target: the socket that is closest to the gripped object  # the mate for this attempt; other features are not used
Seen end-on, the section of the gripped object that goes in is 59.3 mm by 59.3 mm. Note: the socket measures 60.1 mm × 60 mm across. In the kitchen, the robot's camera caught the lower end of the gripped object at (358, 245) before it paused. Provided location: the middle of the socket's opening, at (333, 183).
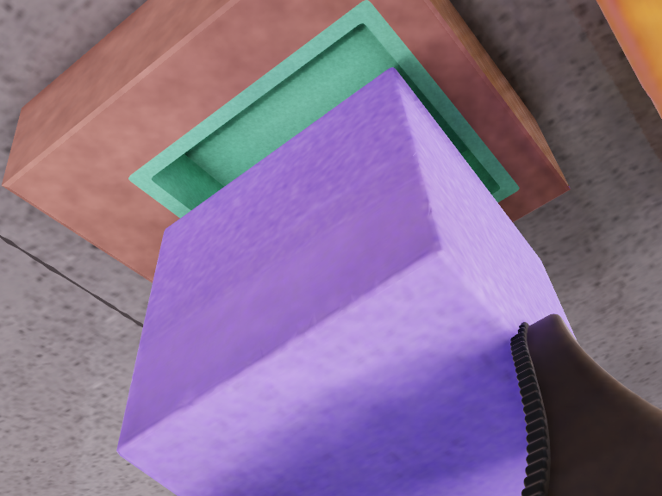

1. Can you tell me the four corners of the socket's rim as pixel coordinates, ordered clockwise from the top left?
(148, 179), (362, 21), (502, 188), (311, 301)
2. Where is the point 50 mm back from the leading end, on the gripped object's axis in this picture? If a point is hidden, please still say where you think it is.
(381, 420)
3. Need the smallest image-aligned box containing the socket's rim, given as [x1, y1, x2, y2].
[148, 21, 502, 301]
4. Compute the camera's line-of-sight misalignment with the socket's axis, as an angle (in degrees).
41°
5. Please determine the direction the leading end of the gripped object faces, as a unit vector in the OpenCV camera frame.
[-0.05, -0.58, 0.81]
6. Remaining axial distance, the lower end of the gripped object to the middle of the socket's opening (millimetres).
21.7 mm
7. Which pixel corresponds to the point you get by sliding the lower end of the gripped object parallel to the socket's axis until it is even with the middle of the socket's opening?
(344, 180)
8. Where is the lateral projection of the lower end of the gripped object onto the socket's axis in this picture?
(345, 249)
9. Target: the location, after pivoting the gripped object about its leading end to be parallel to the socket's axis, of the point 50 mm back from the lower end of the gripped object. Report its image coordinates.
(399, 450)
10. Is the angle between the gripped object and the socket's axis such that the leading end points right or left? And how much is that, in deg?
right, 2°
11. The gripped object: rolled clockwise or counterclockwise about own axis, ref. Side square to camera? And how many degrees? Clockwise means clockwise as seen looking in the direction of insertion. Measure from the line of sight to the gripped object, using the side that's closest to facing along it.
counterclockwise, 30°
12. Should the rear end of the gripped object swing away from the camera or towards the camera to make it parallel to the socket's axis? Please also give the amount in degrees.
away, 11°
